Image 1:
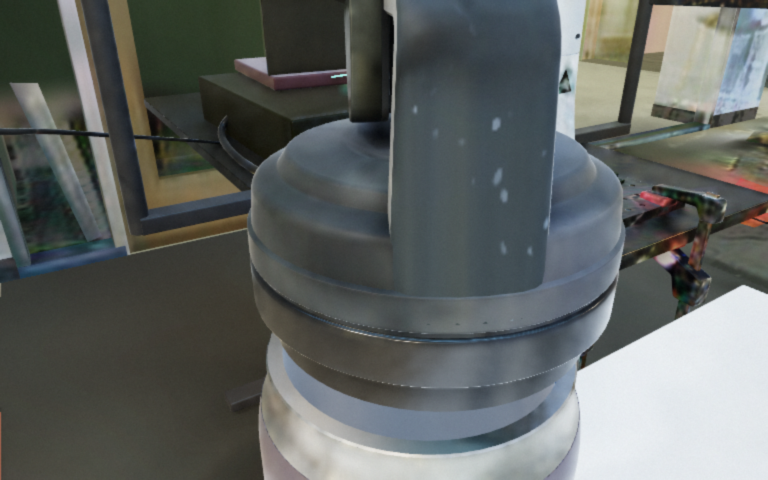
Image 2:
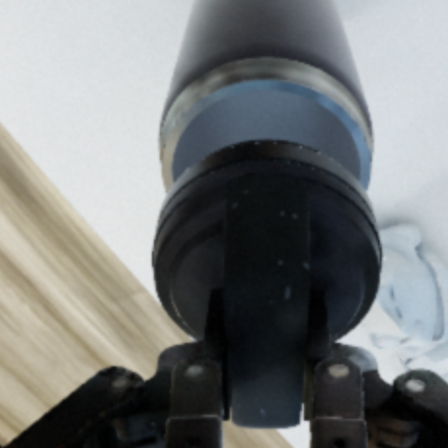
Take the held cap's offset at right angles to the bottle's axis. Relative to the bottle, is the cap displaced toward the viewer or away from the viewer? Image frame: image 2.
Away from the viewer

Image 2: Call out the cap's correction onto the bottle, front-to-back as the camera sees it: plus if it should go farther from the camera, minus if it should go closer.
-10 mm
